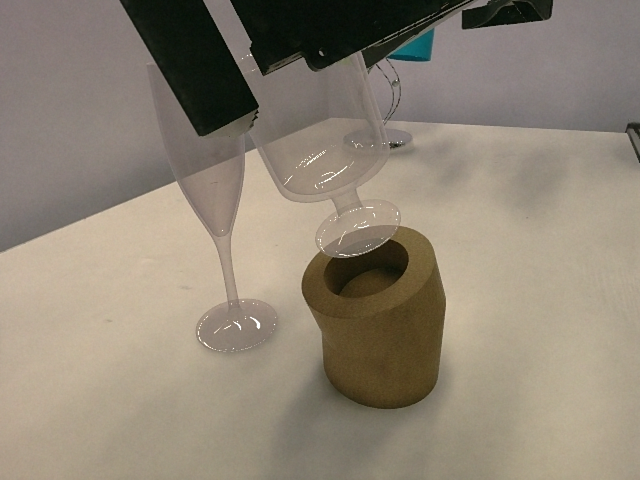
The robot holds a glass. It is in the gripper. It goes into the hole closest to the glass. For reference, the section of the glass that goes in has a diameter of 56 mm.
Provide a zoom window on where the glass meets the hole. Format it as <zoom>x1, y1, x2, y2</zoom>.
<zoom>150, 50, 510, 410</zoom>
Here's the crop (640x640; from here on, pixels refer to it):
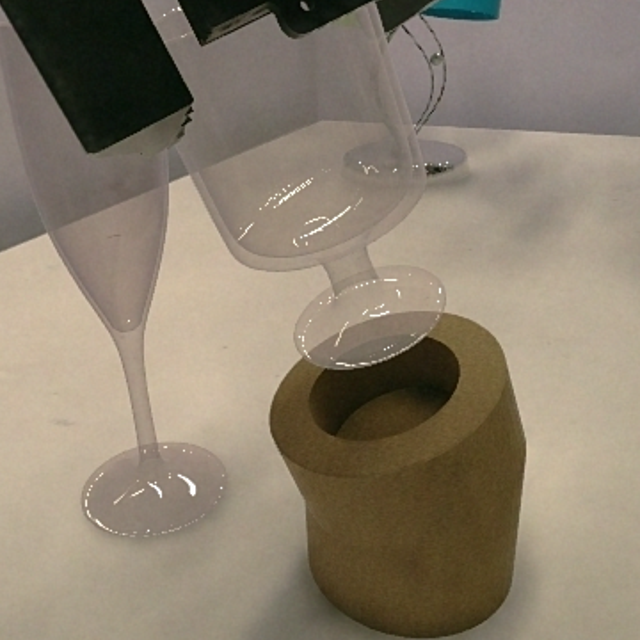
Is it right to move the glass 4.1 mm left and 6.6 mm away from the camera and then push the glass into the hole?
Not yet. That move goes the wrong way. Shift the glass 4.1 mm left and 6.6 mm towards the camera. Then slide it straight in.
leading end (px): (369, 319)
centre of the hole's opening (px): (381, 383)
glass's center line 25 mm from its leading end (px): (346, 261)
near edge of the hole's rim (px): (400, 433)
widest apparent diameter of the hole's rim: 157 px
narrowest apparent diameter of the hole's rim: 97 px
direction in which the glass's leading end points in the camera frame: [0.36, 0.77, 0.53]
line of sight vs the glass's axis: 57 deg
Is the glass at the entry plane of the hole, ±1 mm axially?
no
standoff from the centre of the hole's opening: 23.8 mm
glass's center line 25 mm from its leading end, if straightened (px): (348, 260)
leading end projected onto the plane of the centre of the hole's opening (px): (388, 369)
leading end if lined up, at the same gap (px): (362, 333)
